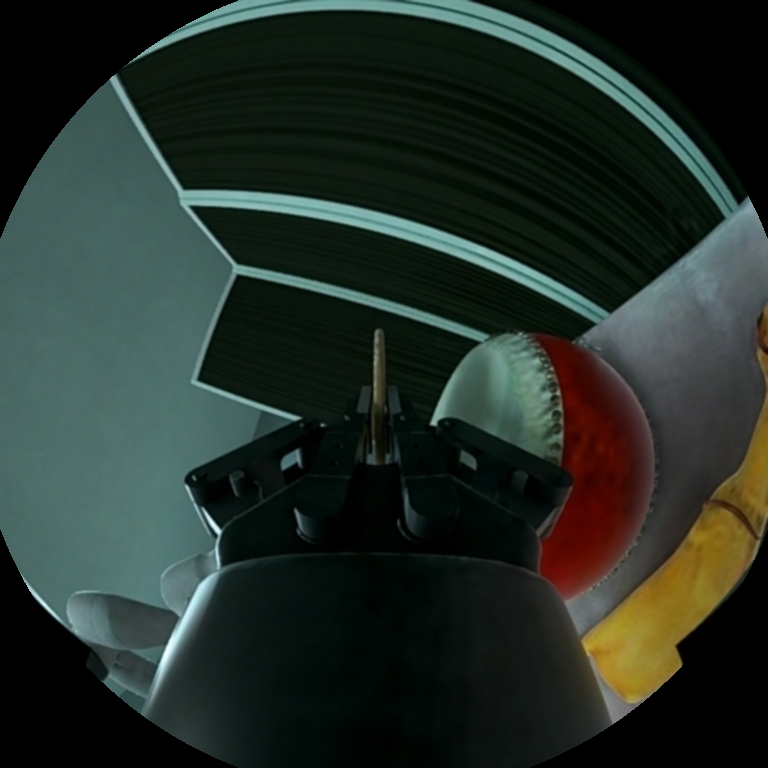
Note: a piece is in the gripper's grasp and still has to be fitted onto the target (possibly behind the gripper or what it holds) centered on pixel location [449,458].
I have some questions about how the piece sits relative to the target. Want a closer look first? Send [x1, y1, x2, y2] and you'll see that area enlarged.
[260, 180, 700, 620]
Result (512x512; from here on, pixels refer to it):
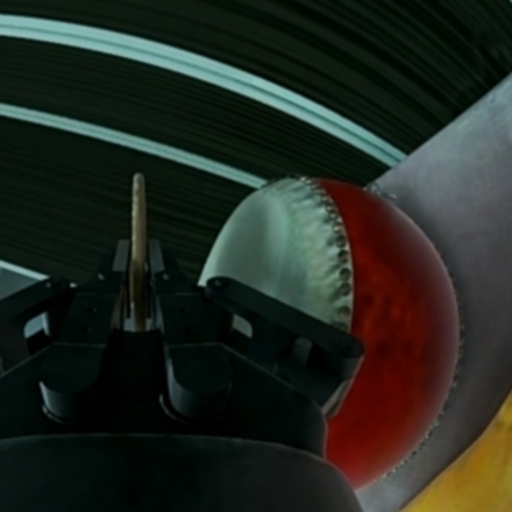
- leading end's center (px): x=143, y=300
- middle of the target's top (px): x=220, y=324
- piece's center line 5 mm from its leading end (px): x=135, y=300
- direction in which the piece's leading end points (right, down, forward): [1.00, -0.01, 0.02]
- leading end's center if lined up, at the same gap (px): x=142, y=304
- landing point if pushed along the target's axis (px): x=222, y=321
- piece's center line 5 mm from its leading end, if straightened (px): x=135, y=298
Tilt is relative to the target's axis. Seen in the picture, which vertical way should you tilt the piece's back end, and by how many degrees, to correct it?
Up, 16°
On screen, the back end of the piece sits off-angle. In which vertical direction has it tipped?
Down
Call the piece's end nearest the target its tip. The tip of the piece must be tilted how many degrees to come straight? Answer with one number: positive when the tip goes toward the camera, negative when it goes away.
-5°
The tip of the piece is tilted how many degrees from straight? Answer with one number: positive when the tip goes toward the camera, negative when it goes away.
+5°
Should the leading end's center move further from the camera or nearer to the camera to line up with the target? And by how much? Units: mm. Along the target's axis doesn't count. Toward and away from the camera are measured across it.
Unclear from this view: somewhere between 1.0 mm nearer and 9.0 mm further. A closer look or another angle would help.
